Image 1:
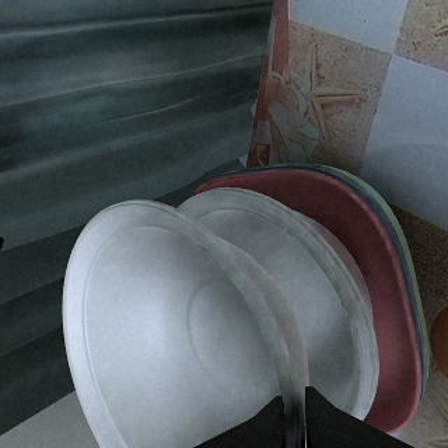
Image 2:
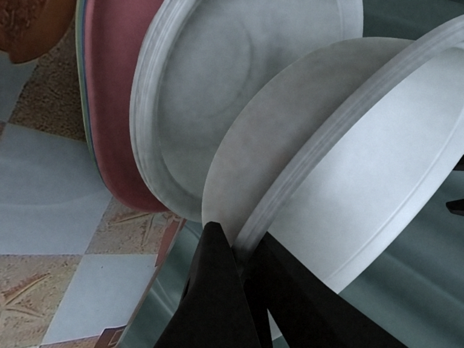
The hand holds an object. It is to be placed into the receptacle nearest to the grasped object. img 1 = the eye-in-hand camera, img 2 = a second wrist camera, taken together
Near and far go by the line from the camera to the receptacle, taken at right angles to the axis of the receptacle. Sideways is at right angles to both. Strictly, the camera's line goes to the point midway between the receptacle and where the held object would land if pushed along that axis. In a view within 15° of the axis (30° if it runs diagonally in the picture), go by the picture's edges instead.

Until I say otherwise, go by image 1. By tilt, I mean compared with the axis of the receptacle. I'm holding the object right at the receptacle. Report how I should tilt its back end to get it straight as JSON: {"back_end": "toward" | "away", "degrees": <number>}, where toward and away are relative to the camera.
{"back_end": "away", "degrees": 5}

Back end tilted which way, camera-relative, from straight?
Toward the camera.

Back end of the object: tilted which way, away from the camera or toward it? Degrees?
Toward the camera, 5°

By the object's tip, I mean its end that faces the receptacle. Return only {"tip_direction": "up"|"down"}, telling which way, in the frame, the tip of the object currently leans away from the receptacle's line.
{"tip_direction": "down"}

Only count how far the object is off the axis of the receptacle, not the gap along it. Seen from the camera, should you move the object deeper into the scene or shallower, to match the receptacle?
Deeper

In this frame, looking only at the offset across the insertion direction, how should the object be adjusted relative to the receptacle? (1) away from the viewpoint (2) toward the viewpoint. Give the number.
1
